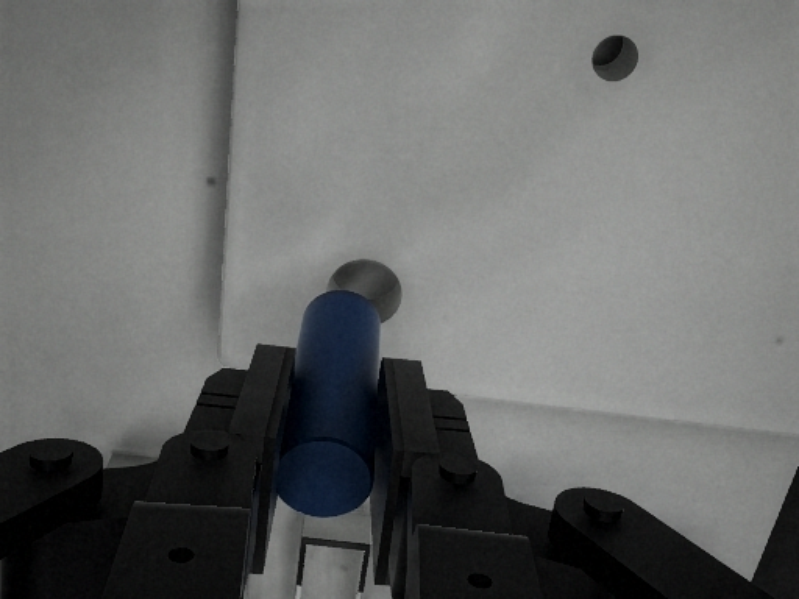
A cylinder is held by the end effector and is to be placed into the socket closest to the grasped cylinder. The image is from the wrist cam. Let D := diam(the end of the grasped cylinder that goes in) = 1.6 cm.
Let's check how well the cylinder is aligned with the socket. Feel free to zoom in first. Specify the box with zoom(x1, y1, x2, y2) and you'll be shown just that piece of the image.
zoom(110, 90, 540, 520)
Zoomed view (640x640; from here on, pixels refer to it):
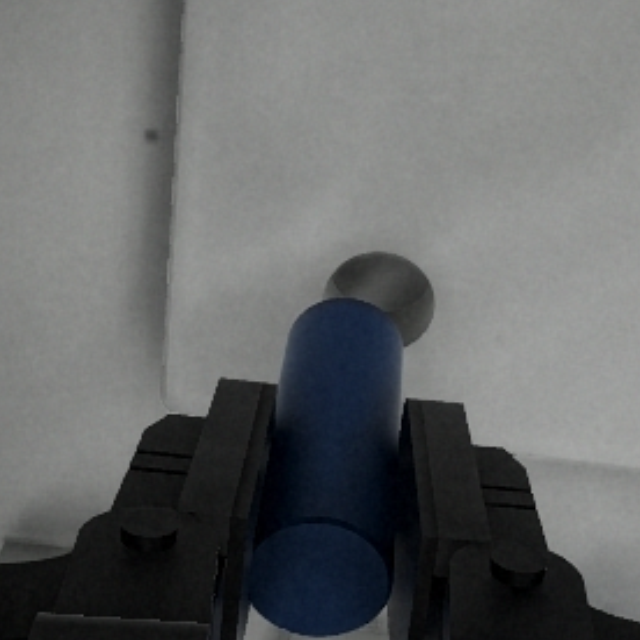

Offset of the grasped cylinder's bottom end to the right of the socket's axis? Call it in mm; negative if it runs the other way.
-4.2

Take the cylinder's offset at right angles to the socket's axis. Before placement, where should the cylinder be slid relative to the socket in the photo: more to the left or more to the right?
It should be slid more to the right.

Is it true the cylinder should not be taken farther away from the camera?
No

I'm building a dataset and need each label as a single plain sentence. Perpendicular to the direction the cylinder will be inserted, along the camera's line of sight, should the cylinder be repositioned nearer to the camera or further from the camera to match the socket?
It should be repositioned further from the camera.

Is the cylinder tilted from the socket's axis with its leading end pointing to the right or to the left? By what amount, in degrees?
left, 0.3°
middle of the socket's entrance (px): (378, 303)
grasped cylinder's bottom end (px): (345, 347)
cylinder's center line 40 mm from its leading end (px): (325, 524)
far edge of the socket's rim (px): (373, 352)
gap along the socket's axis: 20.9 mm
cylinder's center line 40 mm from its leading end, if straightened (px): (324, 518)
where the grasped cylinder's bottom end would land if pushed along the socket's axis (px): (353, 282)
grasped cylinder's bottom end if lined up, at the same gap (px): (373, 371)
